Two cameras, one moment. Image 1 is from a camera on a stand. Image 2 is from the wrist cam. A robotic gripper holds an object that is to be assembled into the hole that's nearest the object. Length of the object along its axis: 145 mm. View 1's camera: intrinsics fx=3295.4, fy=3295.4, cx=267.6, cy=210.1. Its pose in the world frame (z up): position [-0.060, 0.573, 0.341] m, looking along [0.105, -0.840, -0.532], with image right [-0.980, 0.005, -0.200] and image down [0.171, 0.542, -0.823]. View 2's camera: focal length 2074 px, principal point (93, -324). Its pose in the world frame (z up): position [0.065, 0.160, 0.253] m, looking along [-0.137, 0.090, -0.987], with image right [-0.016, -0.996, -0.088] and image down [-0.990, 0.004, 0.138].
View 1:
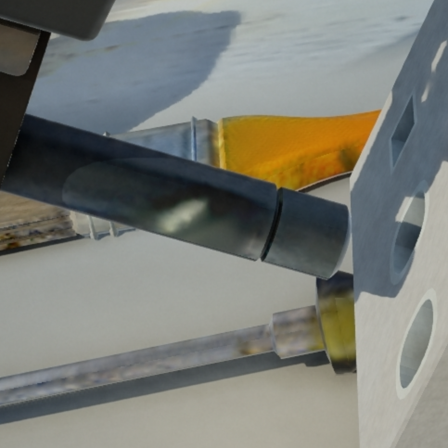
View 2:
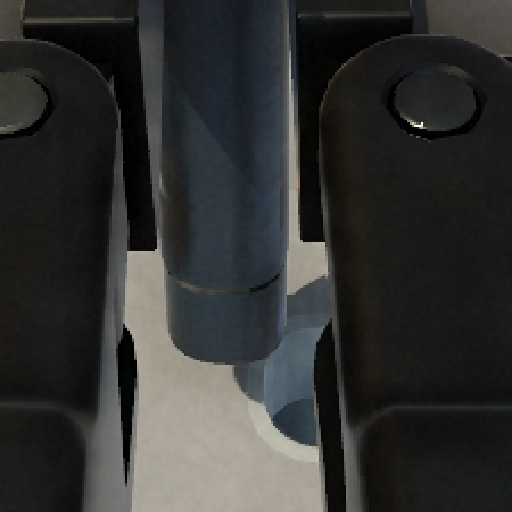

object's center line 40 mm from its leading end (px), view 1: (83, 172)
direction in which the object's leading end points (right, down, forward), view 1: [0.95, 0.26, 0.17]
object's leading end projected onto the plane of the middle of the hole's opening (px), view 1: (412, 266)
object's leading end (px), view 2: (226, 319)
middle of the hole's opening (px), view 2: (331, 386)
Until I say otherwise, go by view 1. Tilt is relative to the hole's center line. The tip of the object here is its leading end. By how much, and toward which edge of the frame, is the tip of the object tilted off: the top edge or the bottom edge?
2° toward the top edge
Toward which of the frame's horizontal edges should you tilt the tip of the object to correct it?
Toward the bottom edge
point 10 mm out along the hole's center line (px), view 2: (332, 327)
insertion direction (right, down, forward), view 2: [0.06, 0.76, 0.65]
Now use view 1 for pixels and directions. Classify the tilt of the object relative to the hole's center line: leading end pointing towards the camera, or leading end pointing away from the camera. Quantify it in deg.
towards, 2 degrees
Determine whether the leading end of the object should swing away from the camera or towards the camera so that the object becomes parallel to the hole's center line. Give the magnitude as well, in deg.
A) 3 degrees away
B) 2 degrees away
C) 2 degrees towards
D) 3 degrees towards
B
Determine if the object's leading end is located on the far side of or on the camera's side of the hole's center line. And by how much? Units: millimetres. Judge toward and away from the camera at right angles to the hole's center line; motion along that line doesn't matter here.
camera's side, 8.3 mm
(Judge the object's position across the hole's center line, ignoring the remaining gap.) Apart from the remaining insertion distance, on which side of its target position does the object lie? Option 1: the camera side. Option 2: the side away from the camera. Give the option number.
1
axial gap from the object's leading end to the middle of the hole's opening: 11.1 mm
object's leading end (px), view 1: (343, 244)
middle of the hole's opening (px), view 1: (409, 232)
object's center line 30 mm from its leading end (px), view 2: (220, 99)
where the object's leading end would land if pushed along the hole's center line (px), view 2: (228, 385)
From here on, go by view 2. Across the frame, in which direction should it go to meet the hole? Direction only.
right
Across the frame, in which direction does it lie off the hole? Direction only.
left
